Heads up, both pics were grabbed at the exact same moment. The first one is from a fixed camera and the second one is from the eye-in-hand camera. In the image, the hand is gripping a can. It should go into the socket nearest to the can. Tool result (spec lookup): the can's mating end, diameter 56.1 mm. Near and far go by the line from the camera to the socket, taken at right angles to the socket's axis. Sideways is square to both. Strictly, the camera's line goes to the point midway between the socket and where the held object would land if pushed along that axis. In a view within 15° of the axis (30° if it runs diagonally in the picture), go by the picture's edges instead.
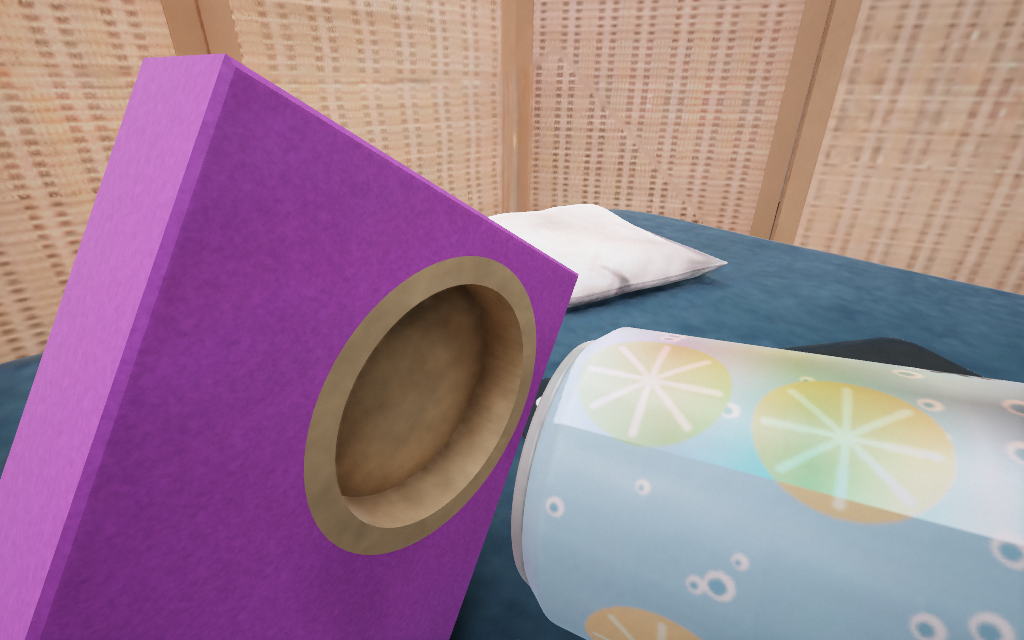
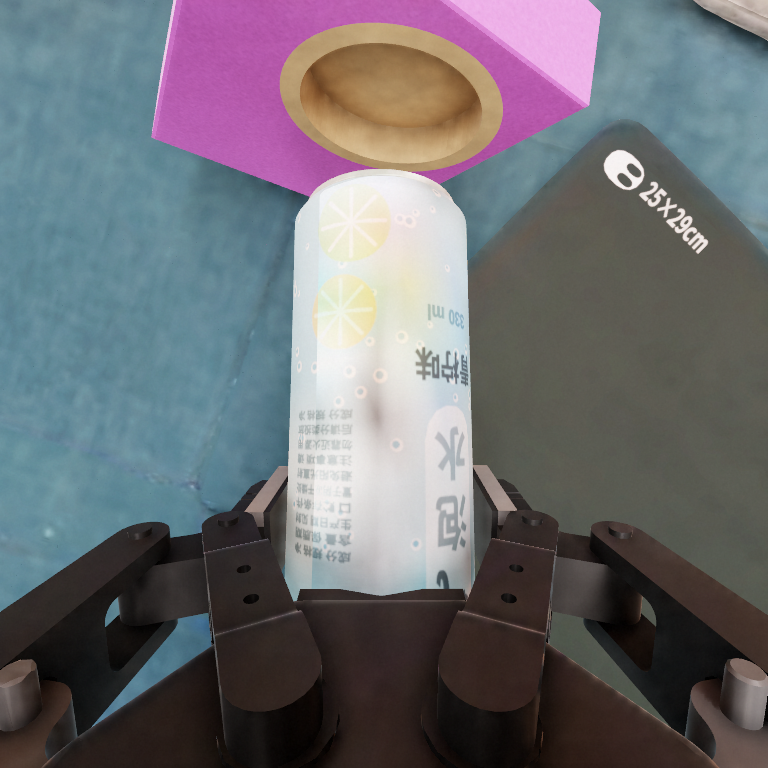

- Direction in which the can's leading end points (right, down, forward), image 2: [0.01, -0.99, 0.13]
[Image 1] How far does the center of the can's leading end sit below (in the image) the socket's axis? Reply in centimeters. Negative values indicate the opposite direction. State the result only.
-0.29
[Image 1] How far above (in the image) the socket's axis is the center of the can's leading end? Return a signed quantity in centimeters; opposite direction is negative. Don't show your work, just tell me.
+0.29
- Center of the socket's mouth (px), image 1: (447, 406)
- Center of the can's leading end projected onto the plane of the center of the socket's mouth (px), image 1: (450, 394)
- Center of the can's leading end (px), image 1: (571, 457)
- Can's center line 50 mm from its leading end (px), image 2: (379, 360)
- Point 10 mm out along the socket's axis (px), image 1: (477, 423)
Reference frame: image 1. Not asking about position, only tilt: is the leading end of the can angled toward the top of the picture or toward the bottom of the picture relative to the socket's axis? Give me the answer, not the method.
Down
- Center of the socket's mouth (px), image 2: (390, 115)
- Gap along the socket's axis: 3.44 cm
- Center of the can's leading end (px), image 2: (380, 211)
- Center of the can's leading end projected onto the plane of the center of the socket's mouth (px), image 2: (394, 110)
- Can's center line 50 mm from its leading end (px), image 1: (875, 554)
